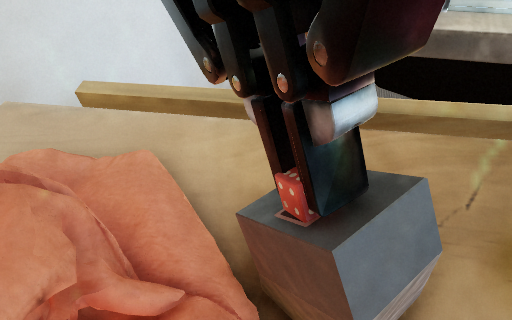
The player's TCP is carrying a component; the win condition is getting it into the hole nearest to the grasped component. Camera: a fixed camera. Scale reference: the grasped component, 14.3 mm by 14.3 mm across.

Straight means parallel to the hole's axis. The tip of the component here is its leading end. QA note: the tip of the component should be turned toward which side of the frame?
Right
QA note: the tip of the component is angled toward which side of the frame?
Left
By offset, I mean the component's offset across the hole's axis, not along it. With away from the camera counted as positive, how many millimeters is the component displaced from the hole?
-2.4 mm
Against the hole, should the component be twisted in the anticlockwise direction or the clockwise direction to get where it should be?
anticlockwise
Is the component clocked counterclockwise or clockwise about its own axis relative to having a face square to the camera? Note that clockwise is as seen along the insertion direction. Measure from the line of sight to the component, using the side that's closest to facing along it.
counterclockwise
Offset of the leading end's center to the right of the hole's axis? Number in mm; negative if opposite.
1.1
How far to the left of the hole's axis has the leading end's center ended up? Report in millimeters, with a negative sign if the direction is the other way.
-1.1
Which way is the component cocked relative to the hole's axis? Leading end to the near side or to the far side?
far side
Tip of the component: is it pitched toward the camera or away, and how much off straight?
Away, 3°
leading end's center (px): (310, 207)
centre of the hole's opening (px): (307, 207)
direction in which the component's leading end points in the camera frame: [0.26, 0.90, 0.35]
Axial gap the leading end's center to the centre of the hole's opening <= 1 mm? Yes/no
yes
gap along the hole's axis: 0.9 mm
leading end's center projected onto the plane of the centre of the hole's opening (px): (311, 210)
